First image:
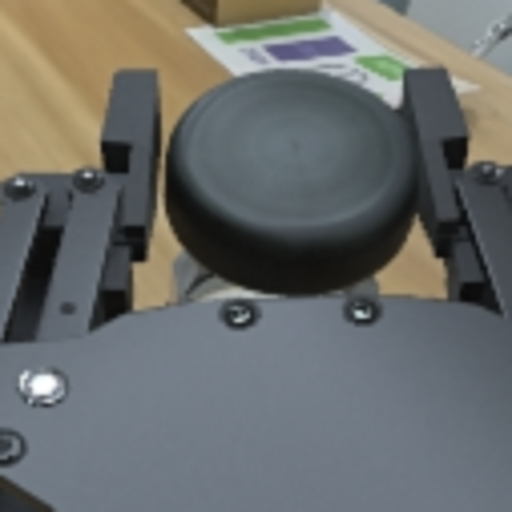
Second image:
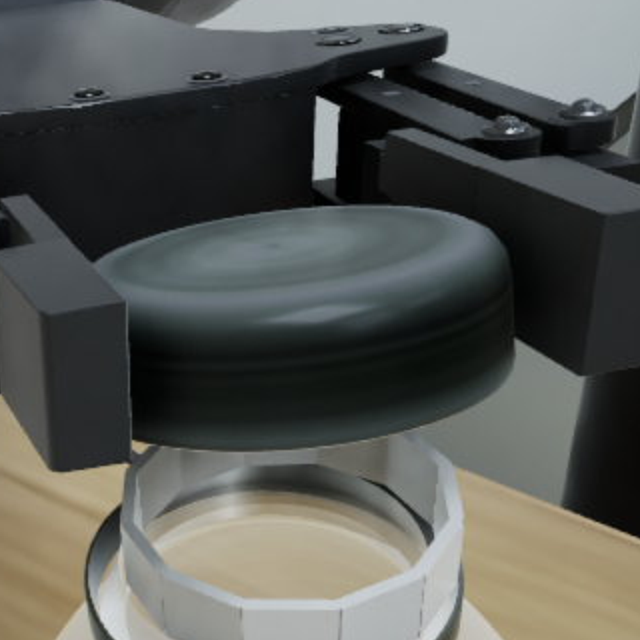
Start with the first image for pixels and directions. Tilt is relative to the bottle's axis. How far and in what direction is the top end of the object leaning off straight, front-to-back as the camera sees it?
17° toward the camera

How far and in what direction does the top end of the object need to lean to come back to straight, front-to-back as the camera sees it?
17° away from the camera
